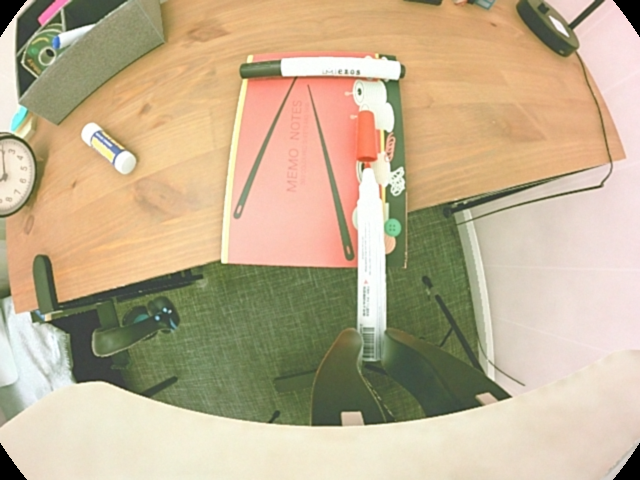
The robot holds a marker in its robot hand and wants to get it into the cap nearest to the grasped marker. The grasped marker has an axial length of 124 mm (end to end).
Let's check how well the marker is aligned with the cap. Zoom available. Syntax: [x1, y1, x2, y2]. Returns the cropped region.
[320, 120, 420, 220]
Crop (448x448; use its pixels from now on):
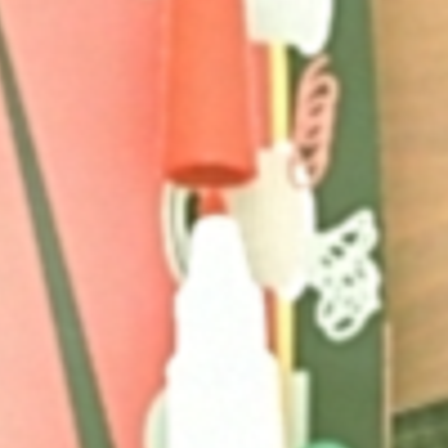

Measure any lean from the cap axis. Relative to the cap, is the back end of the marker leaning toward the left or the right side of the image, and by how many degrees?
Toward the right side, 2.6 degrees

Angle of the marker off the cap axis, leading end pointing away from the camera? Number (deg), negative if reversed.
15.2
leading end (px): [213, 196]
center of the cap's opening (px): [209, 175]
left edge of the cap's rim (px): [169, 175]
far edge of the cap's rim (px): [209, 188]
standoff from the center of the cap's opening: 2.7 mm
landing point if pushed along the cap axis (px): [212, 179]
